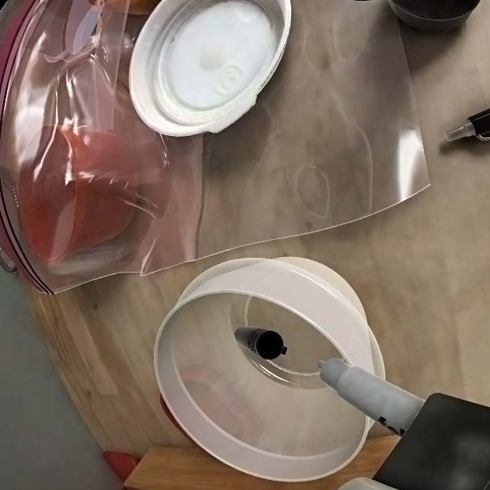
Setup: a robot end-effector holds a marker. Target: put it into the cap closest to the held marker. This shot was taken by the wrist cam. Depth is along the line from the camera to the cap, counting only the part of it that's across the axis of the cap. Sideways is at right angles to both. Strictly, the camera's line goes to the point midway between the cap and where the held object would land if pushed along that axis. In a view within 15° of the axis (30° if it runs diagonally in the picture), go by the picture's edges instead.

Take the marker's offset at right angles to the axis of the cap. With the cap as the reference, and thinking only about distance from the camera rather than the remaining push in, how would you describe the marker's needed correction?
Closer to the camera

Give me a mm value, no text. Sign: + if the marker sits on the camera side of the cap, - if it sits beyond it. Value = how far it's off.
-5.1
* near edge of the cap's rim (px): (258, 341)

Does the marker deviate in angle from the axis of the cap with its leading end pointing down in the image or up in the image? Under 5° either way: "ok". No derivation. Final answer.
up
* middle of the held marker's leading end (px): (318, 363)
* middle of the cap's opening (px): (270, 345)
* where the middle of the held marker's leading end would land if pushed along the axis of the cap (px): (280, 349)
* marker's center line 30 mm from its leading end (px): (382, 401)

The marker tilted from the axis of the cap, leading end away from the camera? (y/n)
no

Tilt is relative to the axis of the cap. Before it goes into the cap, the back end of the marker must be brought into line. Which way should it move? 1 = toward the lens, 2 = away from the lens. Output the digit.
1
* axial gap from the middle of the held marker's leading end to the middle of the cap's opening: 35.1 mm
